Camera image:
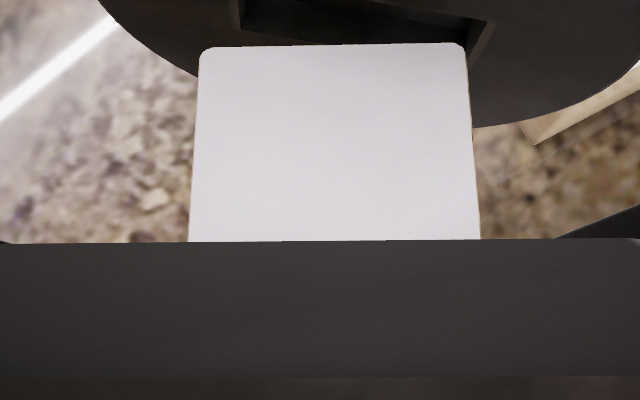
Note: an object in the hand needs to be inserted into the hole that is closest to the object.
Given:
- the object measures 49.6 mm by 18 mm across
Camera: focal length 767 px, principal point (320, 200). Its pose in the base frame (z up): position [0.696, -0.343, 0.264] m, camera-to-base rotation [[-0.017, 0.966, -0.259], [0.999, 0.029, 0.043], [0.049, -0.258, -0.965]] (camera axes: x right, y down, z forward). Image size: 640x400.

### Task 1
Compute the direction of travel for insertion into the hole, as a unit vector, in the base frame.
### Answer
[-0.99, 0.15, 0.00]

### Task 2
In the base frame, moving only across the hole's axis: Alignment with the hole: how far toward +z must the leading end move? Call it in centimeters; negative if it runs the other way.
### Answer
-2.07

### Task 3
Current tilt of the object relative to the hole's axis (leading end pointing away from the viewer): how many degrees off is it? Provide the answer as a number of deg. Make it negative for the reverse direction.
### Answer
7

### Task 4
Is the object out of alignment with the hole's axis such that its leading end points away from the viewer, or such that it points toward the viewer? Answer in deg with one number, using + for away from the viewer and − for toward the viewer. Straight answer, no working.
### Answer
7

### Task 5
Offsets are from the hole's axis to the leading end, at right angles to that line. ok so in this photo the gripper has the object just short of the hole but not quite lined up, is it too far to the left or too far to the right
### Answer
too far to the left

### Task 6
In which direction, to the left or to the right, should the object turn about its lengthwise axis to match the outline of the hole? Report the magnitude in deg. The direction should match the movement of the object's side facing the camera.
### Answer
5° right

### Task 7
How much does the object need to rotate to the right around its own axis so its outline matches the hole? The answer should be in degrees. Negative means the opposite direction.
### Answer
5

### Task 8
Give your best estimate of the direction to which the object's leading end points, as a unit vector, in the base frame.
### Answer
[-0.99, -0.01, -0.12]

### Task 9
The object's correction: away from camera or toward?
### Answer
Away from the camera.

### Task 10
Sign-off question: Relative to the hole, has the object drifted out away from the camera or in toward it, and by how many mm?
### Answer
In toward the camera, 20.7 mm

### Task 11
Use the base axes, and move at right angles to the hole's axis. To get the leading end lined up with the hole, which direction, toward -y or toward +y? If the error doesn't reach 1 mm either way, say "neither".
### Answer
+y

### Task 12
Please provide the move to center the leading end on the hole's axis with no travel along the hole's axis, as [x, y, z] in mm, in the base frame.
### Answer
[0.5, 3.4, -20.7]

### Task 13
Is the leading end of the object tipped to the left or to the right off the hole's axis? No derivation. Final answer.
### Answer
left

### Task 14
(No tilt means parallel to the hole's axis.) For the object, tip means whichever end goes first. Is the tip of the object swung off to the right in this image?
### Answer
No.

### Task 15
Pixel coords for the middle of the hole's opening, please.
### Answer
(356, 25)

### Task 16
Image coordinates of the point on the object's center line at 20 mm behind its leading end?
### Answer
(333, 161)

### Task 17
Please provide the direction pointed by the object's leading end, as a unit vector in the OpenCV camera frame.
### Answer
[0.00, -0.93, 0.37]

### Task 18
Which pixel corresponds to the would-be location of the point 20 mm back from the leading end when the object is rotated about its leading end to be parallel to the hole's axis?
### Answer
(316, 164)
